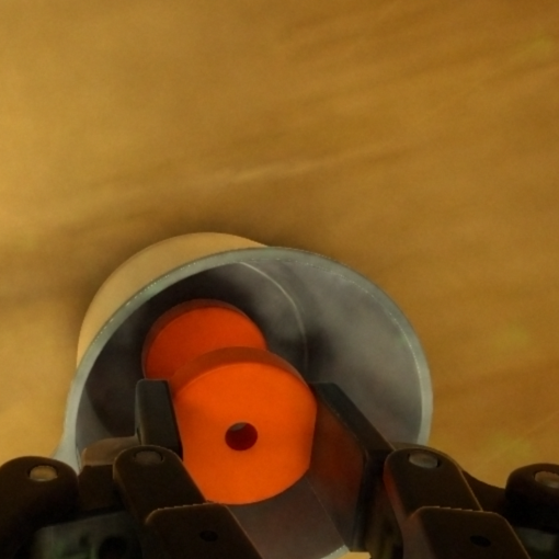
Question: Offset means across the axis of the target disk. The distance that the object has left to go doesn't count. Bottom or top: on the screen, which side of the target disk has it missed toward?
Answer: top
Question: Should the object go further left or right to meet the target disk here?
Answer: right
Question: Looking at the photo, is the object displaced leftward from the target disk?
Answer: Yes
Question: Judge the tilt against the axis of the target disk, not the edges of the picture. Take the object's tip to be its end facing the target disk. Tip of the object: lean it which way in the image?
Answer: Left
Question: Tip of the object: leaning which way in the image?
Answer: Right
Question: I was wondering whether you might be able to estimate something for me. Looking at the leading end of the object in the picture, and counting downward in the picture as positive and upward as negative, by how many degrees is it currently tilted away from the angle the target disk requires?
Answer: -4°
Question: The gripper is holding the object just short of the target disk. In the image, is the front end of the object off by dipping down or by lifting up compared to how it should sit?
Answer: up
